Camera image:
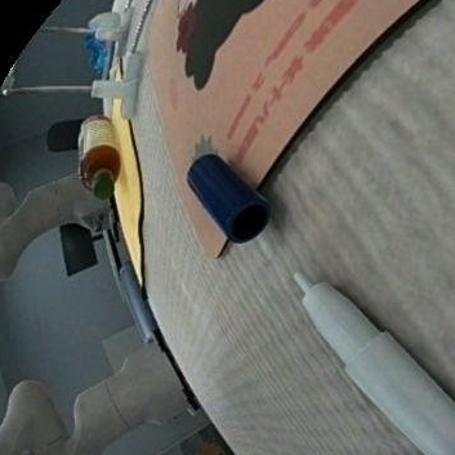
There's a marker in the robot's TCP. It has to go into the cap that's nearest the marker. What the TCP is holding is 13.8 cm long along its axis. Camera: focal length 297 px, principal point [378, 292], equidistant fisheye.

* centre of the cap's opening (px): [249, 222]
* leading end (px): [298, 274]
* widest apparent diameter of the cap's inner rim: 42 px
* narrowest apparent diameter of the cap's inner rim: 26 px
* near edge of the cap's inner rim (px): [240, 212]
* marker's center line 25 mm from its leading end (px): [361, 346]
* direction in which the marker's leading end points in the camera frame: [-0.67, -0.71, 0.21]
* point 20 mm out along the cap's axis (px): [292, 268]
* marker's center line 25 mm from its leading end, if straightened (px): [365, 342]
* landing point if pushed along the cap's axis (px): [257, 231]

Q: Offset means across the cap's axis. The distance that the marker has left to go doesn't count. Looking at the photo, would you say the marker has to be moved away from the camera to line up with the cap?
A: No

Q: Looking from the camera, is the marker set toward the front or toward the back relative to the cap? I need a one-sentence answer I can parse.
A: It is set toward the back.

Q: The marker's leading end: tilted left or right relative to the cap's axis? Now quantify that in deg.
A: 3 degrees right
